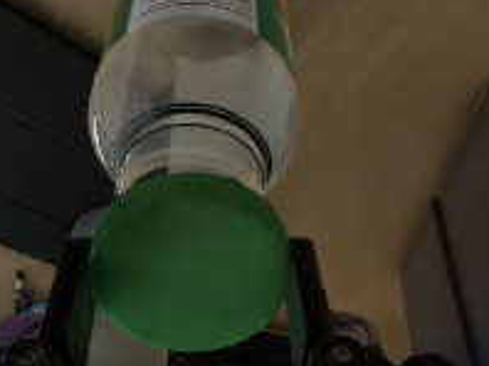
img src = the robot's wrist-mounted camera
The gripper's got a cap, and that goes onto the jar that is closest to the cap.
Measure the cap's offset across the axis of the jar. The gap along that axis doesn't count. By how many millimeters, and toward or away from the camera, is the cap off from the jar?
3.1 mm toward the camera.
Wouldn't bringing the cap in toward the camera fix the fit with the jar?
No
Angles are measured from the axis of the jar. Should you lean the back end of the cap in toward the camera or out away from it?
away
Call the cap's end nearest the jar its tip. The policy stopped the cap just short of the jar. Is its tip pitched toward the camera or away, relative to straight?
Its tip is pitched away from the camera.
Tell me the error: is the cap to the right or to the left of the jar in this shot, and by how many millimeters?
To the right, 1.4 millimeters
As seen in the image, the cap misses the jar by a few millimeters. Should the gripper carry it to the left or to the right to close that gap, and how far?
To the left, 1.4 mm
